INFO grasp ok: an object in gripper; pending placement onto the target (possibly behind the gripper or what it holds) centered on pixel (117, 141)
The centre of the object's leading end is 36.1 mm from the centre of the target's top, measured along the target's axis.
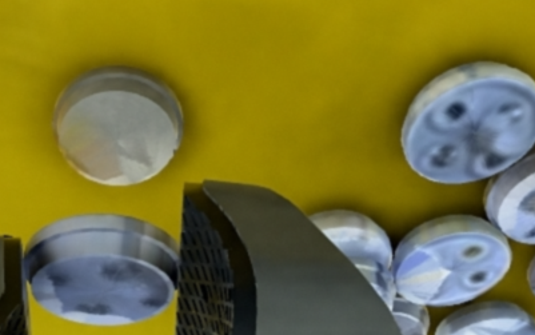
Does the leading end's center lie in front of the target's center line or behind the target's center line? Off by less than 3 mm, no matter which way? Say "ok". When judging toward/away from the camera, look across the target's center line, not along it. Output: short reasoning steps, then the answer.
Leading end at (104, 257), target at (117, 141)
Gap along the axis ≈ 36.1 mm
Pushed straight on, it lands at (109, 121)
Its miss has a component of 19.6 px toward the viewer
Scale that way ≈ 4.22 px/mm
Offset = 19.6 / 4.22 = 4.6 mm
Answer: In front
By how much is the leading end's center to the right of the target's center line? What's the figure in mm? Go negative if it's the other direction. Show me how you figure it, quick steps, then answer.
Leading end at (104, 257), target at (117, 141)
Gap along the axis ≈ 36.1 mm
Pushed straight on, it lands at (109, 121)
Its miss has a component of 8.0 px to the left
Scale that way ≈ 5.17 px/mm
Offset = 8.0 / 5.17 = 1.5 mm
Answer: -1.5
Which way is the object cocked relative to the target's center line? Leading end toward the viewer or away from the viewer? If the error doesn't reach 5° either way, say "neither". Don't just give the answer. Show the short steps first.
Leading end at (104, 257)
10 mm back along its center line: (101, 311)
If it were straight, that would be at (102, 304)
The difference has a component of 8.5 px away from the viewer
At about 4.15 px/mm, that's 8.5 / 4.15 = 2.0 mm
Its tail end leans asin(2.0 / 10) = 12° that way, so its leading end points toward the viewer
Answer: Toward
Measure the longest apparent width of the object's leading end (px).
159 px
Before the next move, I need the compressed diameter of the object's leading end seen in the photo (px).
85 px
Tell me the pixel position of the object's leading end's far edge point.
(103, 296)
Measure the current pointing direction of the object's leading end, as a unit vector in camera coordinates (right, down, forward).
[0.03, -0.89, 0.46]
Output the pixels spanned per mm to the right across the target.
5.1
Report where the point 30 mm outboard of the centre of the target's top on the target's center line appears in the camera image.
(113, 251)
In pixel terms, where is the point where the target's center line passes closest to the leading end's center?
(112, 277)
